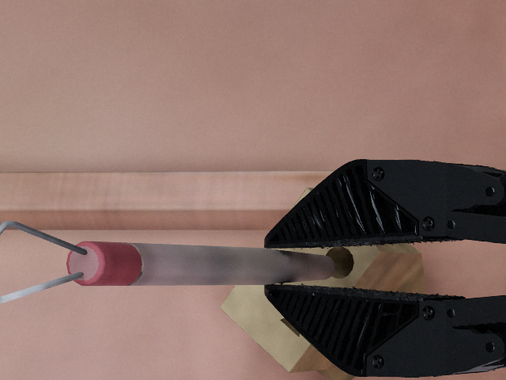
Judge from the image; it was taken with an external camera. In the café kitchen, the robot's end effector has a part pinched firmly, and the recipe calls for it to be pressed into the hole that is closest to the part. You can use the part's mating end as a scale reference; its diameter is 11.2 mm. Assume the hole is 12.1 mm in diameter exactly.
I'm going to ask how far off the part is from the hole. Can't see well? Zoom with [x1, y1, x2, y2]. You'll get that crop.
[280, 210, 390, 320]
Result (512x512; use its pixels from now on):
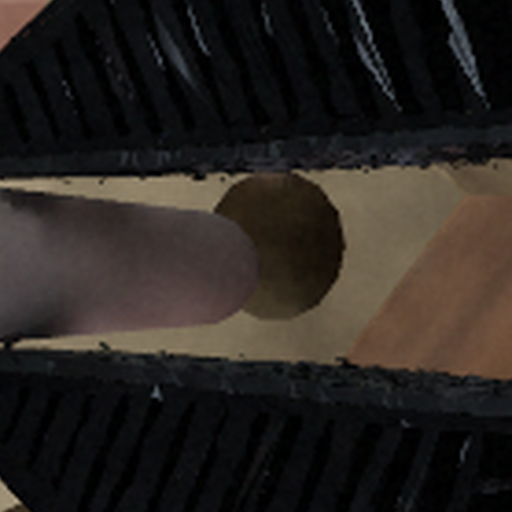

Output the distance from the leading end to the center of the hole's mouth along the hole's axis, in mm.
14

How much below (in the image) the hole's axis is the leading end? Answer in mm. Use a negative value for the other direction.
2

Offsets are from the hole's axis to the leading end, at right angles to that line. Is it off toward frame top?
No

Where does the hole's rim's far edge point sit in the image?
(205, 242)

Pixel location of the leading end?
(224, 268)

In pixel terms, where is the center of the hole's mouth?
(274, 244)

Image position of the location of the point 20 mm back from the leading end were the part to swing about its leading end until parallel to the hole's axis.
(118, 265)

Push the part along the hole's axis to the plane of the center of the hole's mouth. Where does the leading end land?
(294, 270)

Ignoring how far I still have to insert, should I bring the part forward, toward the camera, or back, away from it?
I should bring it back.

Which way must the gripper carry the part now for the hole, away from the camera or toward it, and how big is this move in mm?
Away from the camera, 2 mm.

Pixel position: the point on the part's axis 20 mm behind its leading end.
(120, 266)

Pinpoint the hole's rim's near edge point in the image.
(345, 247)
